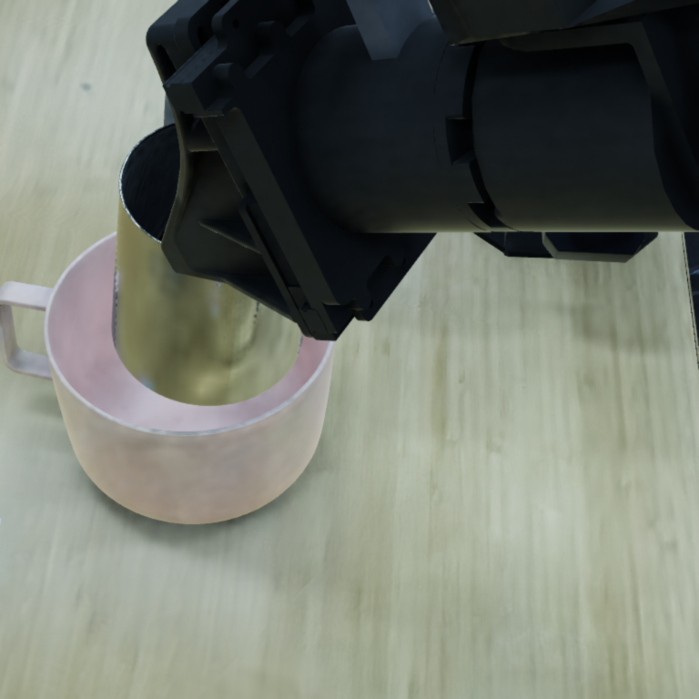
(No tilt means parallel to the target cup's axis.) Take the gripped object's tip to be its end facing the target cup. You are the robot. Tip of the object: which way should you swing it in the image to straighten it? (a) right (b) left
a

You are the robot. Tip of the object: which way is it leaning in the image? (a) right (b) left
b

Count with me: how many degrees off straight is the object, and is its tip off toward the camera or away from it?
3 degrees, away from the camera.

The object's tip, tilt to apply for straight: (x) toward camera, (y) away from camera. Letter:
x

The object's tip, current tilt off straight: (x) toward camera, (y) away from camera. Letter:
y

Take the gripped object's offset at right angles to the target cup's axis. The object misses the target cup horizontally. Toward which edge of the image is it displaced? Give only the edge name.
right

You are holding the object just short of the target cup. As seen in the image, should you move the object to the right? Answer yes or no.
No

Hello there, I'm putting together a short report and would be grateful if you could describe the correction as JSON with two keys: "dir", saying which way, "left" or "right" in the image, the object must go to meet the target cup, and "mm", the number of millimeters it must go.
{"dir": "left", "mm": 6}

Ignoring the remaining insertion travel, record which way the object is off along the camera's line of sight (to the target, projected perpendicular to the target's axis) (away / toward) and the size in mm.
Toward, 34 mm

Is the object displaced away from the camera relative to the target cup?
No

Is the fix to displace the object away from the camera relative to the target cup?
Yes
